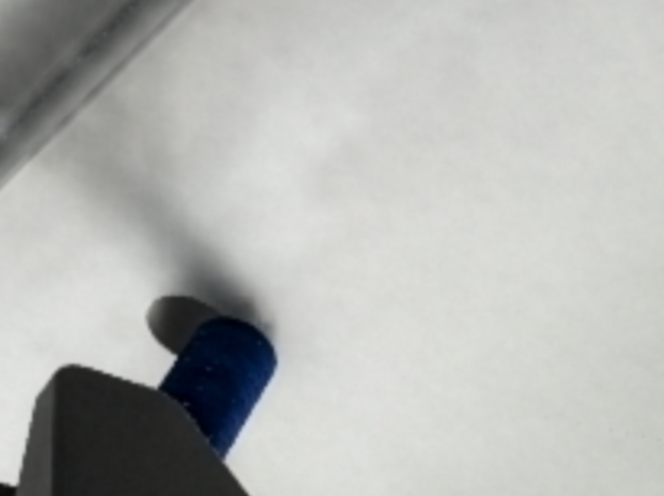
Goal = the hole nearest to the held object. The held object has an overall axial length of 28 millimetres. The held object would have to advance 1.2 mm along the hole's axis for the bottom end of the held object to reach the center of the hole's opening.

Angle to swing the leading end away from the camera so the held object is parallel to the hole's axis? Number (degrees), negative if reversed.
-12

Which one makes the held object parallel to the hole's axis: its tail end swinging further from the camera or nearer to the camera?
further

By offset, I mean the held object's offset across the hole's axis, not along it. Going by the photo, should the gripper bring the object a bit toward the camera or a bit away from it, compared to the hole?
A bit away from the camera, 1.8 mm.

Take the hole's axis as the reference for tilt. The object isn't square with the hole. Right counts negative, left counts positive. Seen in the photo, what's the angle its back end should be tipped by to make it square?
-6°

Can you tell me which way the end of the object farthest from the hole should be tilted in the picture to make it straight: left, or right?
Right
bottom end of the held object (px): (235, 351)
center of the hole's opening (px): (191, 331)
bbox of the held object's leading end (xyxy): [194, 313, 277, 387]
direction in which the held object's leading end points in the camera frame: [0.43, -0.41, 0.81]
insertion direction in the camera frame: [0.39, -0.60, 0.70]
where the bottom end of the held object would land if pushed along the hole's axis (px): (239, 341)
